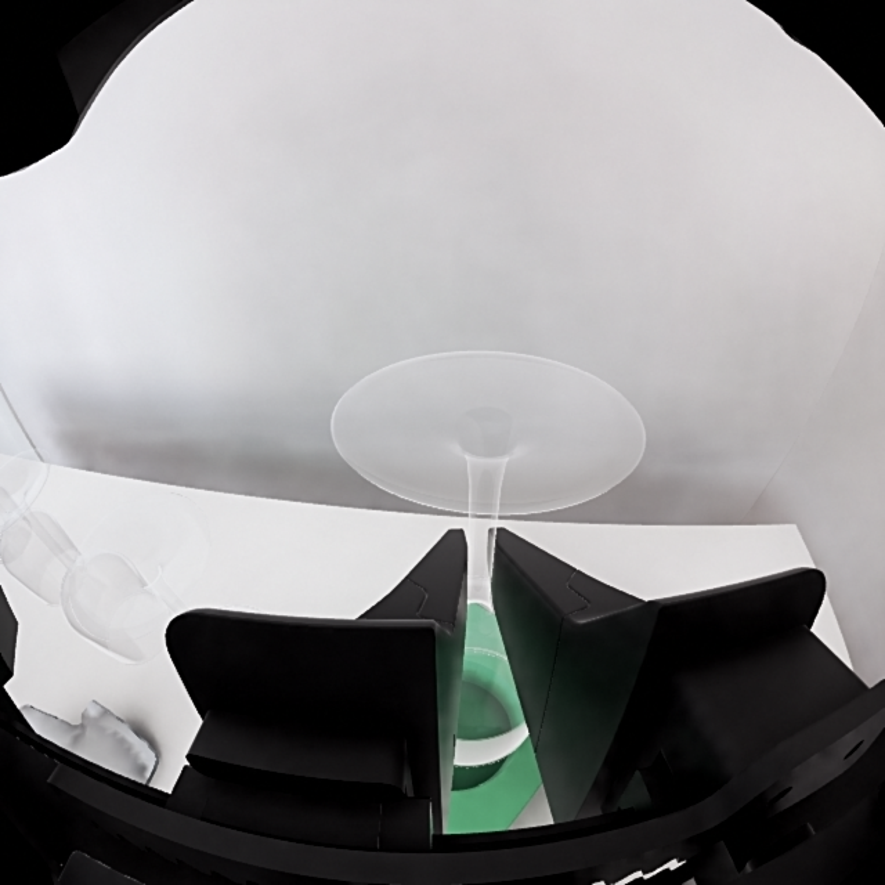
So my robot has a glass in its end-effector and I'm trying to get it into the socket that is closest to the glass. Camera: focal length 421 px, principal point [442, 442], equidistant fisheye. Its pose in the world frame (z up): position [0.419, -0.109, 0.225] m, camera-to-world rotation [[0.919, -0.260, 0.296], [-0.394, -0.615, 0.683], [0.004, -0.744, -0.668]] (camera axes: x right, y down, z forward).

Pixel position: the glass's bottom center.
[467, 705]
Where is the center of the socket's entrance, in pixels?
[452, 723]
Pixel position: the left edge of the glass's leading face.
[399, 705]
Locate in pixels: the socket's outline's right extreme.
[524, 719]
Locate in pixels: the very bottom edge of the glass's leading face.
[469, 768]
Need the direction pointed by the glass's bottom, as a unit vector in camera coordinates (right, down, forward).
[0.00, 0.84, 0.54]
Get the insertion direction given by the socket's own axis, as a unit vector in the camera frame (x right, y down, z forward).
[0.00, 0.74, 0.67]
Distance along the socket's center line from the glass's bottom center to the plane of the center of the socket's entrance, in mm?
Hard to tell when looking along the axis: roughly 0 to 16 mm. A side view would settle it.
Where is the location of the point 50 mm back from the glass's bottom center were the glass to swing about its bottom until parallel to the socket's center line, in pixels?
[476, 671]
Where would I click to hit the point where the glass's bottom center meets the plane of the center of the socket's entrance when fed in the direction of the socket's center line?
[466, 708]
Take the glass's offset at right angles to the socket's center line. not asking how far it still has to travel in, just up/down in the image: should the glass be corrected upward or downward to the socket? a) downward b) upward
a
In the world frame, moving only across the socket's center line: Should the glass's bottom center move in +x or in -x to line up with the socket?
-x
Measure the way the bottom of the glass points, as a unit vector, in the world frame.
[-0.06, -0.15, -0.99]
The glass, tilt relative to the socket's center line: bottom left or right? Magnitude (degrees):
right, 1°
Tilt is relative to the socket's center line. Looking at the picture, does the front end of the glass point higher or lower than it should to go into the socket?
lower
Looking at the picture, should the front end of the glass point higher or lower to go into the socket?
higher
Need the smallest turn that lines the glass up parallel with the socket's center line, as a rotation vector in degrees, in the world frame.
[9, -3, 0]
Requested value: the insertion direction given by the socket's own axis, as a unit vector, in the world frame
[0.00, 0.00, -1.00]
